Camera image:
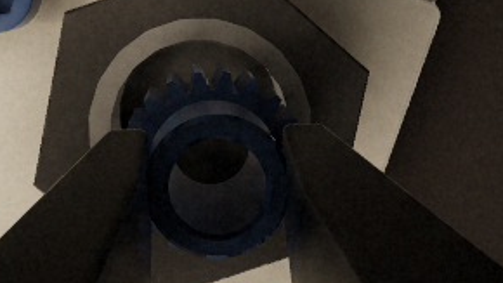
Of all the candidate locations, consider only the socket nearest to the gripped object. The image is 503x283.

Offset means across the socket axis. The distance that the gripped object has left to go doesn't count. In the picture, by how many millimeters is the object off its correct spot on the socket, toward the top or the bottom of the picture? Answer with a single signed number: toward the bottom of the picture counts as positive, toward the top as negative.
+1.9 mm
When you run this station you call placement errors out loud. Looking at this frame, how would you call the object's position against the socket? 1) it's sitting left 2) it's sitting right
2
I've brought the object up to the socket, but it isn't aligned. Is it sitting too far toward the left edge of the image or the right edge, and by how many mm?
The right edge, 1.4 mm
